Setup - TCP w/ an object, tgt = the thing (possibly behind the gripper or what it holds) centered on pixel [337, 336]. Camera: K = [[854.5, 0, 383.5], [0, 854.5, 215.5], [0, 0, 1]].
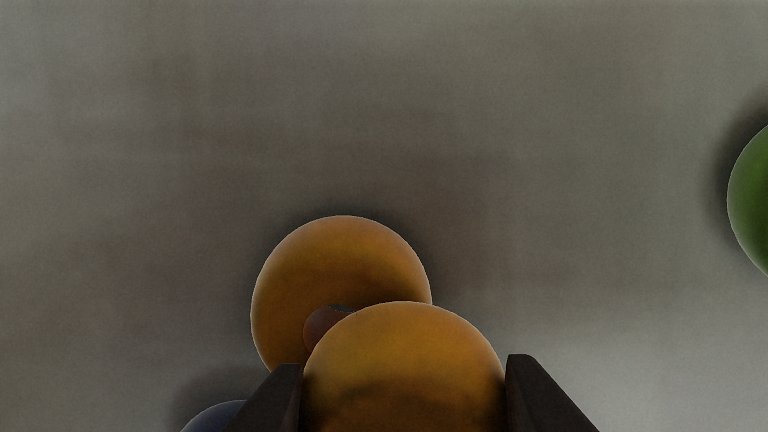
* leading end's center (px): (403, 370)
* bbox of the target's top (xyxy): [255, 260, 420, 407]
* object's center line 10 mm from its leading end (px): (403, 418)
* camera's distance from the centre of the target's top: 13.0 cm
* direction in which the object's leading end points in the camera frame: [0.02, -0.48, 0.88]
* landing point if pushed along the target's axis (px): (404, 344)

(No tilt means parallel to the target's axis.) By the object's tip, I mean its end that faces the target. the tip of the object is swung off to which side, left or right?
left

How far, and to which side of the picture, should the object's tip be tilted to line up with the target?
2° to the right

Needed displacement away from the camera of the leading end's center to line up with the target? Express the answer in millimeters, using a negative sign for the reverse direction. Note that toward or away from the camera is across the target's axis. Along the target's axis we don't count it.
-0.2

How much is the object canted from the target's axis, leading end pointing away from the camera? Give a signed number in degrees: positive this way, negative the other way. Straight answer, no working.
-8

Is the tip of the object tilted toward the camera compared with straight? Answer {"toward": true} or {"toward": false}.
{"toward": true}
